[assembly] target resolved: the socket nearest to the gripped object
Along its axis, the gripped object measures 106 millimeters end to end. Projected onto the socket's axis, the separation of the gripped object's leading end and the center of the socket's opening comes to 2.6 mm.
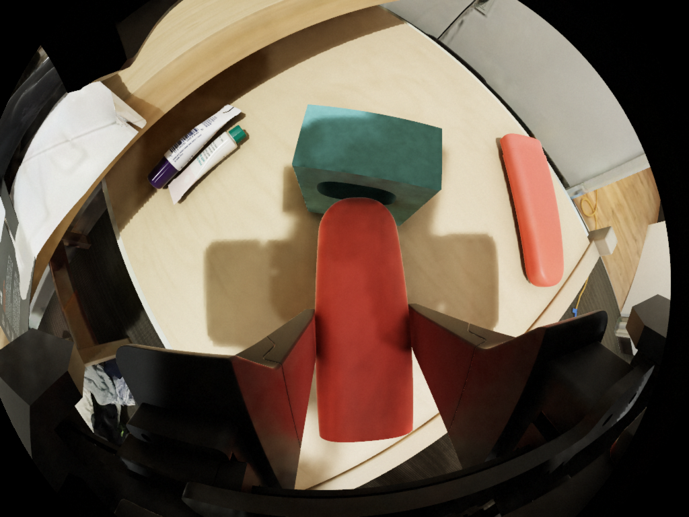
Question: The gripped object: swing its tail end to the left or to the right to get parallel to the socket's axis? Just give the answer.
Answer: Left
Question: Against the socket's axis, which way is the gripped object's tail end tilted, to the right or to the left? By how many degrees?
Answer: 11 degrees right
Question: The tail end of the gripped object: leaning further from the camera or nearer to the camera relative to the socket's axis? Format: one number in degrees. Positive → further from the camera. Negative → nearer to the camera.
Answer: -4
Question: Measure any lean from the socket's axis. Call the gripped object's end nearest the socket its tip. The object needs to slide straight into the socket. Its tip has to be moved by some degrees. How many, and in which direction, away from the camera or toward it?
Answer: 4 degrees, toward the camera.
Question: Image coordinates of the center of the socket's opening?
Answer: (356, 194)
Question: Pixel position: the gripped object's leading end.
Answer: (355, 200)
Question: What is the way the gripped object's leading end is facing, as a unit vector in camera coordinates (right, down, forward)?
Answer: [-0.04, -0.98, 0.17]
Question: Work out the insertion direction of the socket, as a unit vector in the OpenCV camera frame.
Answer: [0.15, -0.98, 0.10]
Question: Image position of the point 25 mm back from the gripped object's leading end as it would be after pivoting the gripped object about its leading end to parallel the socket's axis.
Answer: (348, 254)
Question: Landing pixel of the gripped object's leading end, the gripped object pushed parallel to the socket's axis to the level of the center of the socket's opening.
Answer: (356, 195)
